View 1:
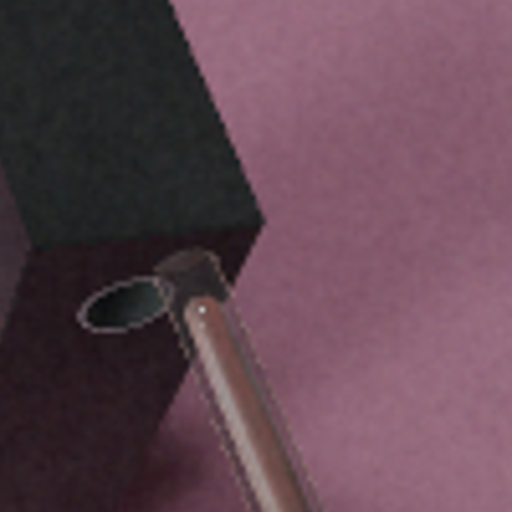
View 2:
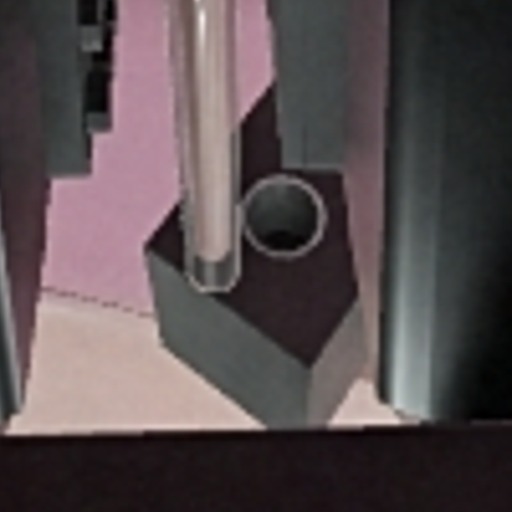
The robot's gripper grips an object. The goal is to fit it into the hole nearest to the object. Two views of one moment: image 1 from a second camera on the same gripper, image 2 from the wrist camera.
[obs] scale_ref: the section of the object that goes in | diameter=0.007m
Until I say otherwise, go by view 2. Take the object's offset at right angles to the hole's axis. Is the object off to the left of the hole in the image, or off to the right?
It's off to the left.

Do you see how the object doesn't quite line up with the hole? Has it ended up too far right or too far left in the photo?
It's ended up too far left.

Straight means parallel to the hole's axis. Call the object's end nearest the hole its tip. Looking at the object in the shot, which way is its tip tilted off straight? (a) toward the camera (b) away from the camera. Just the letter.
a

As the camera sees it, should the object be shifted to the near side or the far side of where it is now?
the far side

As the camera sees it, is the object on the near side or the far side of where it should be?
the near side
